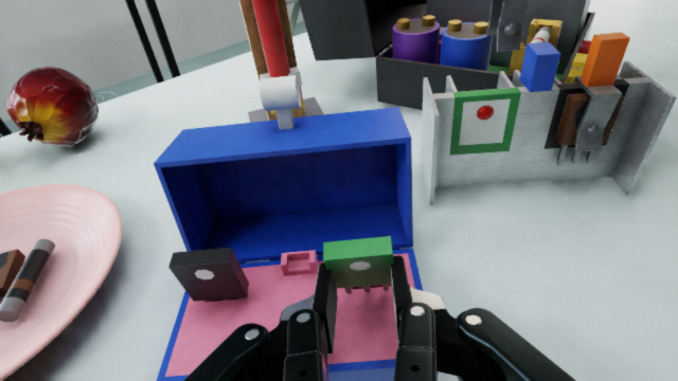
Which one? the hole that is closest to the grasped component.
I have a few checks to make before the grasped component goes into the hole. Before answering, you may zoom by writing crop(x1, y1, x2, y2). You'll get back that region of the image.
crop(270, 170, 450, 350)
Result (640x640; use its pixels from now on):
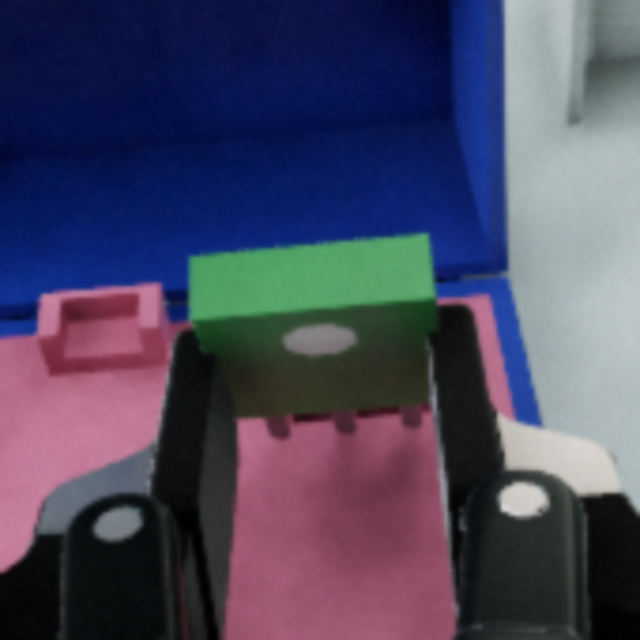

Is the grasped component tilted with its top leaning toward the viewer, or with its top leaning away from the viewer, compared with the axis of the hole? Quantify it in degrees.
toward, 16°

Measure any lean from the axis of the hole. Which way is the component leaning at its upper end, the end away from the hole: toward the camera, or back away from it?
Toward the camera

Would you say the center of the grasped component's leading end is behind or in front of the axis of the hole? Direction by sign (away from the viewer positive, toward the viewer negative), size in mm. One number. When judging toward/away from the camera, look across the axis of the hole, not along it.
-5.4

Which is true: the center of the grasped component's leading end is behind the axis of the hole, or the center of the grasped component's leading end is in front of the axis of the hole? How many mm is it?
in front, 5.4 mm

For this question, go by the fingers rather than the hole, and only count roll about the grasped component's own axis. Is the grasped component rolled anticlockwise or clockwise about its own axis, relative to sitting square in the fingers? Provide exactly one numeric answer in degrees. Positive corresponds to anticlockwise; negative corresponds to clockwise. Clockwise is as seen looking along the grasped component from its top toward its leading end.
+1

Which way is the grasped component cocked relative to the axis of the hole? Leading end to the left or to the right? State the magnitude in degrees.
right, 3°

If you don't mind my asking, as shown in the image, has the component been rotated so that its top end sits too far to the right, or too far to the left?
Its top end sits 3° too far to the left.

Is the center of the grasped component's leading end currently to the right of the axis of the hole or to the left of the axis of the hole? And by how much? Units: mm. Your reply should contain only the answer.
left, 3.7 mm

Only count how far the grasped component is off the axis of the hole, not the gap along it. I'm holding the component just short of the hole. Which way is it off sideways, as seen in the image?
Left.

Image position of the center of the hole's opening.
(369, 406)

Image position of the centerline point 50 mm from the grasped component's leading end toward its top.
(313, 290)

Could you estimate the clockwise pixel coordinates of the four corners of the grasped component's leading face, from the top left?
(277, 431), (418, 419), (419, 431), (278, 443)

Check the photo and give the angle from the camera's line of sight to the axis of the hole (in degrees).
37°

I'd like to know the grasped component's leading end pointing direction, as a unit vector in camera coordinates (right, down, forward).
[0.15, 0.56, 0.82]

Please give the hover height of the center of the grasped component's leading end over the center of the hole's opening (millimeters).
1.4 mm

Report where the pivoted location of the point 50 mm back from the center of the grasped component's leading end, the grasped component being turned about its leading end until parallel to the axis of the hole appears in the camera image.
(326, 202)

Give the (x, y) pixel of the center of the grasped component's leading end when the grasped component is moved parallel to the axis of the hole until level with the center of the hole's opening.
(348, 436)

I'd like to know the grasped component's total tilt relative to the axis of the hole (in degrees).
16°
